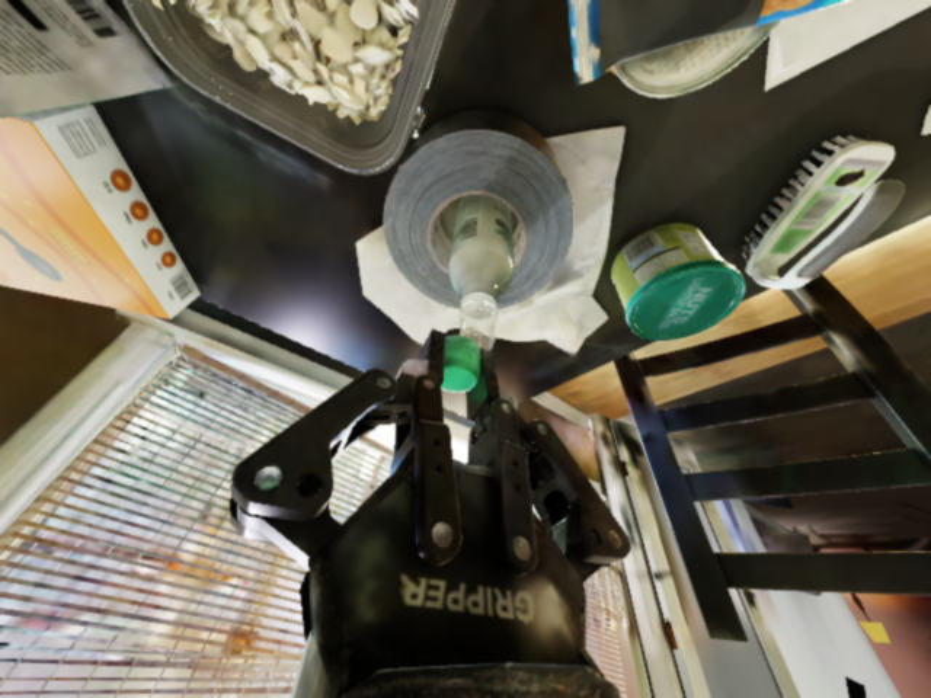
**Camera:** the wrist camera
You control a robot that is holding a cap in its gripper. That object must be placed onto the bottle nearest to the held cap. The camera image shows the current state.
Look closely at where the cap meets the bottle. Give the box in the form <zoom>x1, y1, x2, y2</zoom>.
<zoom>360, 270, 510, 420</zoom>
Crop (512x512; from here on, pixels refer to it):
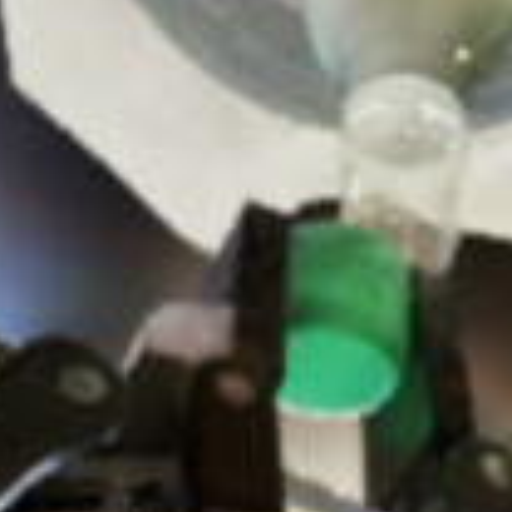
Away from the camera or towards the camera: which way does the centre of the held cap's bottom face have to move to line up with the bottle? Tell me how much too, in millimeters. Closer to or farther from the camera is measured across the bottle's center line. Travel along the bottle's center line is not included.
Towards, 3 mm
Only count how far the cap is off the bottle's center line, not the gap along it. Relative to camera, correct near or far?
Near
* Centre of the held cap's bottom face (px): (333, 272)
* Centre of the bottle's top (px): (396, 243)
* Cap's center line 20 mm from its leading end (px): (322, 372)
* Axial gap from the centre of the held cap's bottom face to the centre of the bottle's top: 5 mm
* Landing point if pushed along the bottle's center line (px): (335, 251)
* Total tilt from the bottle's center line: 0°
